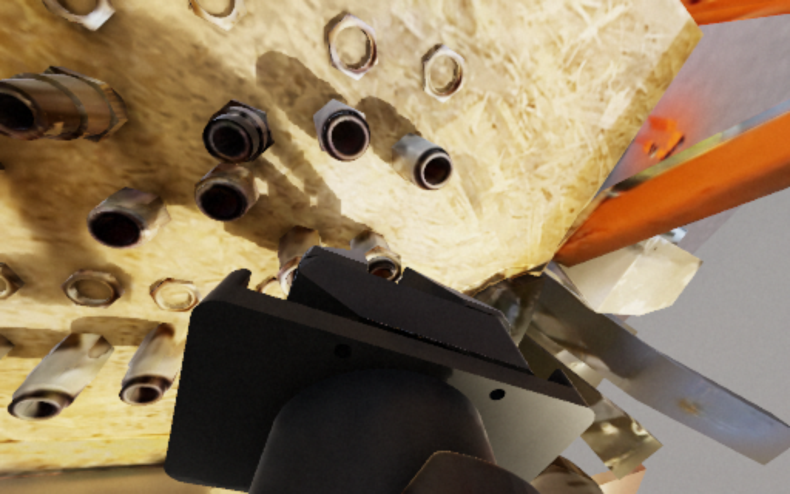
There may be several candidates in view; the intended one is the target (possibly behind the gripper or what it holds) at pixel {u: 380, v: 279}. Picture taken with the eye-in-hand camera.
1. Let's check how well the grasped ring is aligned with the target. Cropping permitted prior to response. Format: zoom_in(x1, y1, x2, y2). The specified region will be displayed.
zoom_in(270, 180, 430, 340)
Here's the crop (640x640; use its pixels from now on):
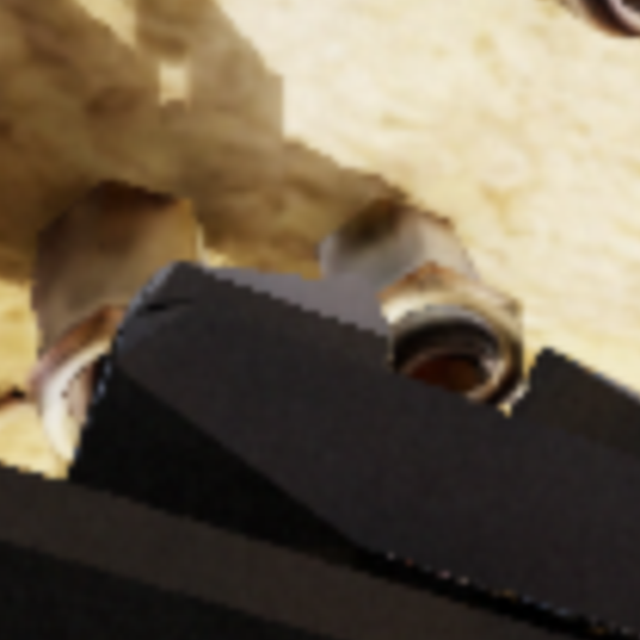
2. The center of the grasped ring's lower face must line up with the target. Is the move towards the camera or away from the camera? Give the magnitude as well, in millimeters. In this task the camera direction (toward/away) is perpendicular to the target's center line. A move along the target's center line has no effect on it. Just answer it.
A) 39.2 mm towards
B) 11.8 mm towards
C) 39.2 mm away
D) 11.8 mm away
D
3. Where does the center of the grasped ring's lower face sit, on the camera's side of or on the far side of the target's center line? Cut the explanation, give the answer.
Camera's side
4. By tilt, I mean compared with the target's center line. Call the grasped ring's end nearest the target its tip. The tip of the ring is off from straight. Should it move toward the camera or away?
toward
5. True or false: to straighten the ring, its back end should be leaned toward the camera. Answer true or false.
false
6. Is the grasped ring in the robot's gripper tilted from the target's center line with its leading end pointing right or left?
Right
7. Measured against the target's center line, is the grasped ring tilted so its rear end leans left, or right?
Left
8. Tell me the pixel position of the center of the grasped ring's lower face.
x=440, y=346
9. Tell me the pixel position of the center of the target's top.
x=440, y=396
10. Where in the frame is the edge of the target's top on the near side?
x=419, y=346
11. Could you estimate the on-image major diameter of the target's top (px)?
133 px
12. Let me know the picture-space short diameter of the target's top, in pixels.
104 px
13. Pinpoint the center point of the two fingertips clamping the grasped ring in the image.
x=438, y=350
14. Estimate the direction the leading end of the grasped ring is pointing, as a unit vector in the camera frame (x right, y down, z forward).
[-0.01, -0.47, 0.88]
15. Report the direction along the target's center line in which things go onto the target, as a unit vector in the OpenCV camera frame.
[-0.28, -0.48, 0.83]
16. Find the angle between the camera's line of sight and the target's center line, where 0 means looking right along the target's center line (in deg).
38 degrees
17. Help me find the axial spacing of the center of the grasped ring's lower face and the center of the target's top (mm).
3.8 mm
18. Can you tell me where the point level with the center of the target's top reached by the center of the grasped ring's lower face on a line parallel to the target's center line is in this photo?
x=434, y=332
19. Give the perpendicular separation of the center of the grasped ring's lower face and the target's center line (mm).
12.2 mm
